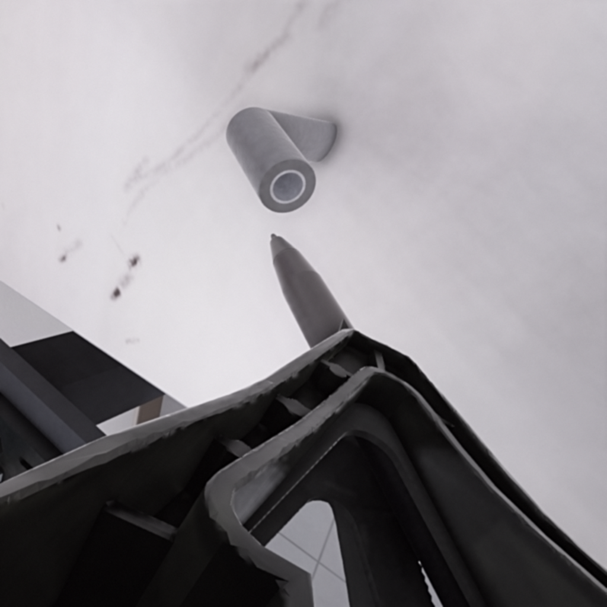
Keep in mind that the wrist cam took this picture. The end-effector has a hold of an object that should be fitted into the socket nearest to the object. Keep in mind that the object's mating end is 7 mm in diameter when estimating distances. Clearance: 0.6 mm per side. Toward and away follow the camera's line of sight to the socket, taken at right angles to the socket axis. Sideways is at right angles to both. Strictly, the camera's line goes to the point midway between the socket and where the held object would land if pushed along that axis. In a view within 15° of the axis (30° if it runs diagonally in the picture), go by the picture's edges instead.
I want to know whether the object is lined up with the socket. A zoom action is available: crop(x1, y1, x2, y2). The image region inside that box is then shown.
crop(190, 140, 390, 340)
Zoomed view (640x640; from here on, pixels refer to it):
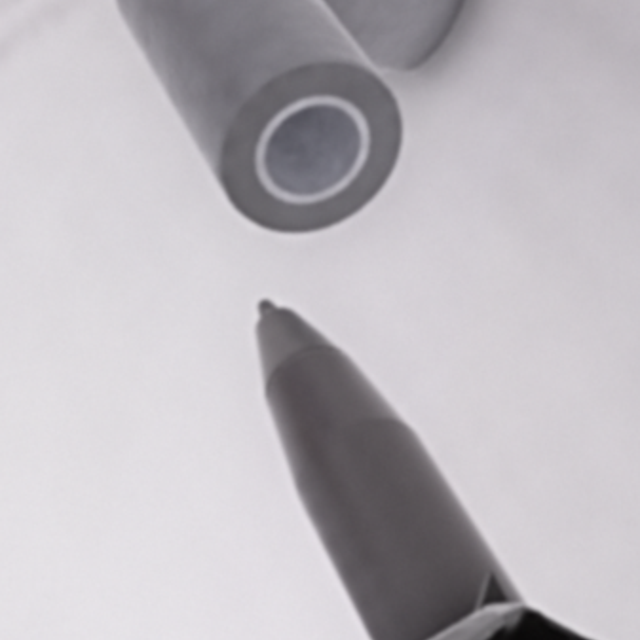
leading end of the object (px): (263, 302)
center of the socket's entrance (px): (313, 150)
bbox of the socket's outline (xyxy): [264, 104, 360, 195]
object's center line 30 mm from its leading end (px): (405, 549)
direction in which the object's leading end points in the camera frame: [-0.34, -0.61, 0.71]
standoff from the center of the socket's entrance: 11 mm
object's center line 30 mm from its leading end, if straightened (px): (413, 567)
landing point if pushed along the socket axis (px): (218, 224)
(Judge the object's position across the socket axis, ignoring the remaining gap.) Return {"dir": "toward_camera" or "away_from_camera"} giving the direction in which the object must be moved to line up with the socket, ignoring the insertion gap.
{"dir": "toward_camera"}
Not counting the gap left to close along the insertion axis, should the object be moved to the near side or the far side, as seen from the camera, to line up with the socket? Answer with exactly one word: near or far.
near
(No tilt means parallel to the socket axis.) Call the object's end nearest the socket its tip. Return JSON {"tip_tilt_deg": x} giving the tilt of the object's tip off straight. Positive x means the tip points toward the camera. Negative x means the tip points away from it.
{"tip_tilt_deg": -3}
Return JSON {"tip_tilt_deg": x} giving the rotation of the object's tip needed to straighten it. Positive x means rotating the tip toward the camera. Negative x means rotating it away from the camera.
{"tip_tilt_deg": 3}
